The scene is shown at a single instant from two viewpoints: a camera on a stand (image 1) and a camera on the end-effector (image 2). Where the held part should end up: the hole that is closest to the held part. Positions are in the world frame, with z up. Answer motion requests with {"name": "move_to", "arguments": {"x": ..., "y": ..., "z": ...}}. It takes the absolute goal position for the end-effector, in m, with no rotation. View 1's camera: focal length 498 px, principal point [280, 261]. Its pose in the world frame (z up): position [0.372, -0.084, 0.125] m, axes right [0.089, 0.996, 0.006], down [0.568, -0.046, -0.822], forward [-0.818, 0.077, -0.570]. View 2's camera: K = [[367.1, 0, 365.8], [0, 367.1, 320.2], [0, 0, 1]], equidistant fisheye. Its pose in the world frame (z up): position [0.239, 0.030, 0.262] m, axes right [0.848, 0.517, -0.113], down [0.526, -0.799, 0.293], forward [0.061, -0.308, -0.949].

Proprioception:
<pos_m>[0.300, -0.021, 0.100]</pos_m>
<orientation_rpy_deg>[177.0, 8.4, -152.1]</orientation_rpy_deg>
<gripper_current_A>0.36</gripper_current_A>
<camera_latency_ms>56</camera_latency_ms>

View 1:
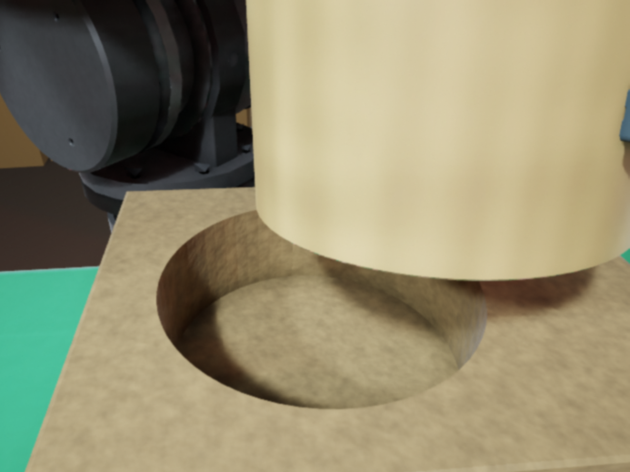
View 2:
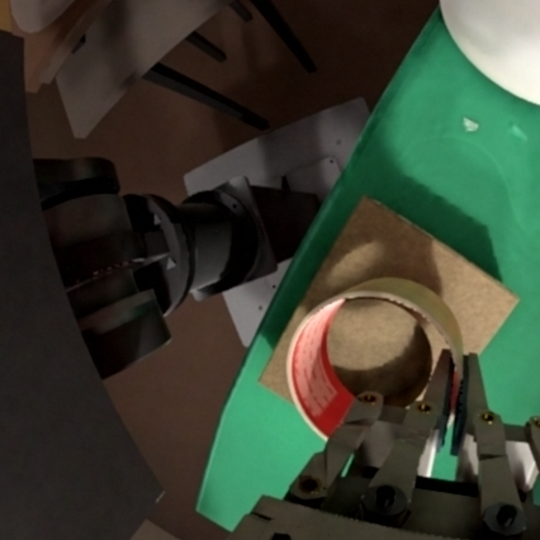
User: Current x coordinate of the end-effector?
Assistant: 0.300
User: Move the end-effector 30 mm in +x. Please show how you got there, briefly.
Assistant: Now at [0.300, -0.021, 0.100]
Move by [0.030, 0.000, 0.000]
x: 0.300 + 0.030 = 0.330
y: -0.021 + 0.000 = -0.021
z: 0.100 + 0.000 = 0.100
So: {"name": "move_to", "arguments": {"x": 0.330, "y": -0.021, "z": 0.100}}
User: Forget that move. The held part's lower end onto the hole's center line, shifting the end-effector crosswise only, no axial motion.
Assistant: {"name": "move_to", "arguments": {"x": 0.297, "y": -0.045, "z": 0.100}}
